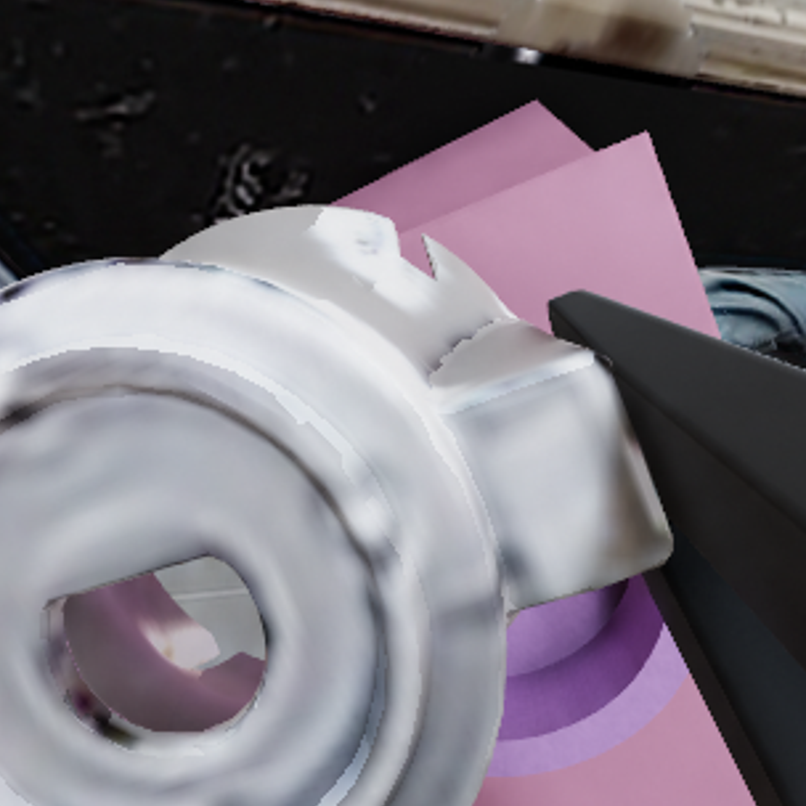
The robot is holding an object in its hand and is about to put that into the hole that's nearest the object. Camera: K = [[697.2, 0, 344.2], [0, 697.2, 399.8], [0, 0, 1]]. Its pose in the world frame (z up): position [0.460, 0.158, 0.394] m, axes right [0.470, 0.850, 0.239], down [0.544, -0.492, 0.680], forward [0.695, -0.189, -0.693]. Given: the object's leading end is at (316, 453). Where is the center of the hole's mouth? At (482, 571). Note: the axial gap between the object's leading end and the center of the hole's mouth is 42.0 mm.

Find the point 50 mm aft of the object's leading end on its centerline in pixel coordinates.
(163, 598)
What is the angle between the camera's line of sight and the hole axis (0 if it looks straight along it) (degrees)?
19.9 degrees
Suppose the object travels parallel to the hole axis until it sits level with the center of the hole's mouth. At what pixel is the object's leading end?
(358, 413)
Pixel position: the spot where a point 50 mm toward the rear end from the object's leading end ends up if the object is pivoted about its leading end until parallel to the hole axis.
(166, 591)
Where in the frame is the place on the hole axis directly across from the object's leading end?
(494, 680)
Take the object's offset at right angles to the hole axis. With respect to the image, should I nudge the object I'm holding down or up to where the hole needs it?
down
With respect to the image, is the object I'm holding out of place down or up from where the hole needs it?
up
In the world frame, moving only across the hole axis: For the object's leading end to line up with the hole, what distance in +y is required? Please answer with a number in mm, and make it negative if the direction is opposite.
+5.5
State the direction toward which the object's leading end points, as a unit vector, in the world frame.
[0.69, 0.01, -0.72]
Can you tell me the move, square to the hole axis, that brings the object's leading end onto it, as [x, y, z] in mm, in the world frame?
[27.7, 5.5, 27.0]
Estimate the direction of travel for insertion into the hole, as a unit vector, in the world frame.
[0.70, 0.00, -0.72]
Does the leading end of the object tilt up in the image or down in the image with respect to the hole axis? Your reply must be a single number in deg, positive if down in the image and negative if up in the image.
-0.5
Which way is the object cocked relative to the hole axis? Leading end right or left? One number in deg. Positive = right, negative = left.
+0.3
